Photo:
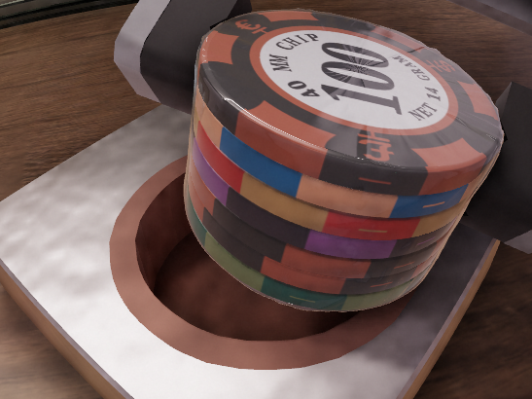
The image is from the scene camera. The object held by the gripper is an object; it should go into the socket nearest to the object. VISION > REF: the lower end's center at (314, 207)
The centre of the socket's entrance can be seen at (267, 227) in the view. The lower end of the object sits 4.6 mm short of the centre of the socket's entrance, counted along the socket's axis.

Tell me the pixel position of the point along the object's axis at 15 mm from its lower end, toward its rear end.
(339, 130)

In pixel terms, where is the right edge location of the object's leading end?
(433, 225)

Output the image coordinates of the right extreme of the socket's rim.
(399, 227)

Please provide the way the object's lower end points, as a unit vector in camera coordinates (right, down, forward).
[-0.18, 0.74, 0.64]

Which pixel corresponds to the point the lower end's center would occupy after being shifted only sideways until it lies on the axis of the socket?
(266, 207)

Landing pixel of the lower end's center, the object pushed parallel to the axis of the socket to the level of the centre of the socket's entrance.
(313, 228)

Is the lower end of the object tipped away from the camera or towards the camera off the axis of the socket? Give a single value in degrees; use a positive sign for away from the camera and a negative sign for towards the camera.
1.0

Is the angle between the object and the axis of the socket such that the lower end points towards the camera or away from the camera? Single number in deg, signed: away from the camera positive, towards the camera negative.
1.0

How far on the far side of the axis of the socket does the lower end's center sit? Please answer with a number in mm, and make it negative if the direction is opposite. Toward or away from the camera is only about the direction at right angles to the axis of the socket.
-0.1

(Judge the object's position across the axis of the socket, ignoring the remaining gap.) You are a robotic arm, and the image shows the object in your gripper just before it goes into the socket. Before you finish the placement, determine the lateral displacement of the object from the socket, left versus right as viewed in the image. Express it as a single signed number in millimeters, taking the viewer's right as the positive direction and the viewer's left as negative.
+7.7 mm

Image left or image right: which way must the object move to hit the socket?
Image left

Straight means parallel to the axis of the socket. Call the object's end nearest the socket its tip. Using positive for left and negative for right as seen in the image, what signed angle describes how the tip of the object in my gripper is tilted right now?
11.3°

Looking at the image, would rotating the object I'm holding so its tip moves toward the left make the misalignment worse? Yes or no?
Yes
